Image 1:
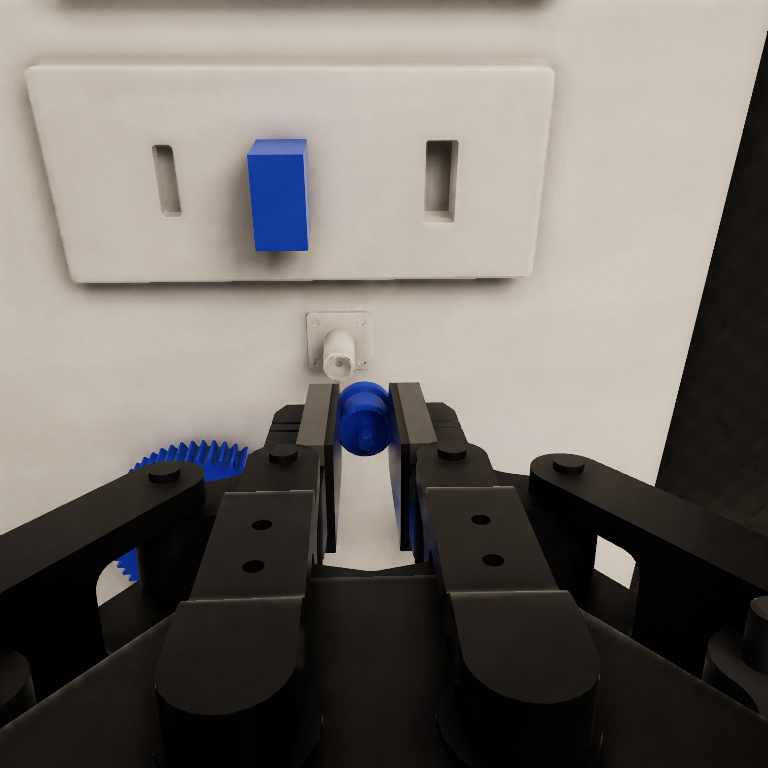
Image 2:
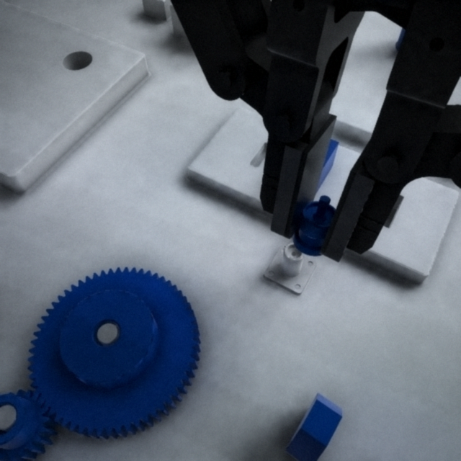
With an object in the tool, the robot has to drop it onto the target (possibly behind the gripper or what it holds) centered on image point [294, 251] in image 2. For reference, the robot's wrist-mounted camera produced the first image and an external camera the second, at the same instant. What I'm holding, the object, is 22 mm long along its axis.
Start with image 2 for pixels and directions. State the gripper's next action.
Swing the object's rear end 2° to the left and 10° nearer to the camera, pivoting on its leading end. Shift the object 5.4 mm to the left and 3.8 mm further from the camera. Then push it straight on.
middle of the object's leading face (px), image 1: (364, 407)
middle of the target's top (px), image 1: (338, 367)
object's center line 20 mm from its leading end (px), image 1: (365, 441)
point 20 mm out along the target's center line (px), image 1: (338, 408)
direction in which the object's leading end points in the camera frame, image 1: [-0.04, -0.33, 0.94]
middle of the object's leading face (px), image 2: (311, 241)
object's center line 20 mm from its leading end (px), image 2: (324, 202)
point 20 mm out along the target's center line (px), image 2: (300, 223)
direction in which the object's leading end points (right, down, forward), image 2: [-0.06, 0.66, 0.75]
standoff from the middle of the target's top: 15.8 mm
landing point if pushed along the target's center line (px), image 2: (306, 262)
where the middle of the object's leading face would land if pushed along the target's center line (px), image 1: (362, 375)
